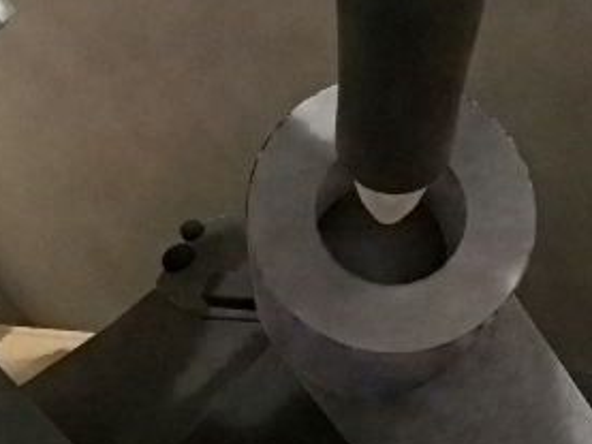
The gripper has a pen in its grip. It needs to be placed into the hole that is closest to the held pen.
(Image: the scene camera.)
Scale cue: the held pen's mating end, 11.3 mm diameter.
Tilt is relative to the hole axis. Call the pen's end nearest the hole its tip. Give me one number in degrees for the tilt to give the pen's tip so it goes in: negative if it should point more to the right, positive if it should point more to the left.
+4.3°
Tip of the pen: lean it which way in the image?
Left
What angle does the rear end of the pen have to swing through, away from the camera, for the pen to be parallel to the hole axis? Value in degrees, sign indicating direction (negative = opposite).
-5.5
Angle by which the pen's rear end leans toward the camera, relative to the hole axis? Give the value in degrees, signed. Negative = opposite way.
-5.5
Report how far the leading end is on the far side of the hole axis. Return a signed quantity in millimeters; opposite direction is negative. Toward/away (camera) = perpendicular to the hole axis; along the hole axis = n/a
0
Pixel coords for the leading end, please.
(388, 208)
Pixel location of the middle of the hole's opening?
(390, 211)
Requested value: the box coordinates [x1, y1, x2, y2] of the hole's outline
[314, 138, 467, 285]
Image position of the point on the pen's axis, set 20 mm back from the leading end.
(394, 130)
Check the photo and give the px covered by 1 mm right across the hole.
9.2
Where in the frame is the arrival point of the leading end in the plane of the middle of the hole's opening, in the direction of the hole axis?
(386, 213)
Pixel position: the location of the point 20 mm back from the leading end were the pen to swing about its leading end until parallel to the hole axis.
(404, 153)
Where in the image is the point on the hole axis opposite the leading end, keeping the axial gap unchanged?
(392, 205)
